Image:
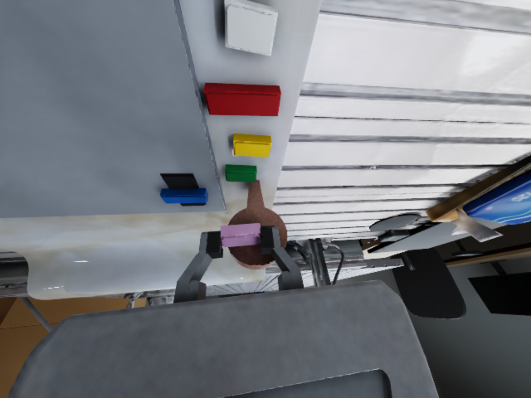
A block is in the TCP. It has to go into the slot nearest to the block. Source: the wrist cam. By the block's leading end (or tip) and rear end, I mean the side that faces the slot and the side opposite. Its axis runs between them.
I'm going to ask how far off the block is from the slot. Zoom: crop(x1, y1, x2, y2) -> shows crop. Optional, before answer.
crop(180, 170, 320, 310)
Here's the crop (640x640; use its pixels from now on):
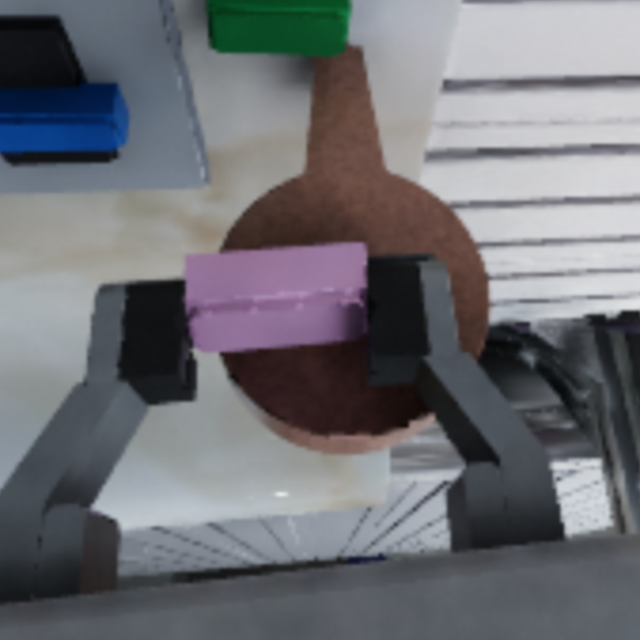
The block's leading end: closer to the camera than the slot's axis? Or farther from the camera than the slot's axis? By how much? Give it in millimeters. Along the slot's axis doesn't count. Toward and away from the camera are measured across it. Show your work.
Leading end at [281, 322], slot at [352, 288]
Gap along the axis ≈ 11.5 mm
Pushed straight in, it lands at [283, 339]
Its miss has a component of 51.5 px closer to the camera
Scale that way ≈ 4.72 px/mm
Offset = 51.5 / 4.72 = 10.9 mm
Final answer: 10.9 mm closer
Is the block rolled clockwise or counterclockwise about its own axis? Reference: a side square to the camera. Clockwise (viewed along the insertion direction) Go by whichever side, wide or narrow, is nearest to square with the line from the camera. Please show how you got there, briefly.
Across its leading end, its midline runs from [195, 329] to [365, 314]
Square to the camera, that would run from [195, 335] to [364, 309]
So it's rolled about 5° clockwise
Final answer: clockwise
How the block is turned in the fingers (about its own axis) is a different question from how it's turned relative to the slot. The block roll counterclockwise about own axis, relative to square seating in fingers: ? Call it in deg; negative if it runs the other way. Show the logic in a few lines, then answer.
Across its leading end, its midline runs from [195, 329] to [365, 314]
Square in the fingers, that would run from [195, 328] to [365, 315]
So it's rolled about 1° counterclockwise
Final answer: 1
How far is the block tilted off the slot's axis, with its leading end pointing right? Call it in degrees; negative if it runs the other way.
2
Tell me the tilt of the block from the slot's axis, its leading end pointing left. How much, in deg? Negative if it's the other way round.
-2
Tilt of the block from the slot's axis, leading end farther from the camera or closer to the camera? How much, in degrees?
12° closer
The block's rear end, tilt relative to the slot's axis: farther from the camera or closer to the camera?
farther
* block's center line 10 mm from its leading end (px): [278, 294]
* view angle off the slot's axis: 20°
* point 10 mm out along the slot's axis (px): [354, 270]
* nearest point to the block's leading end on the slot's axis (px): [354, 268]
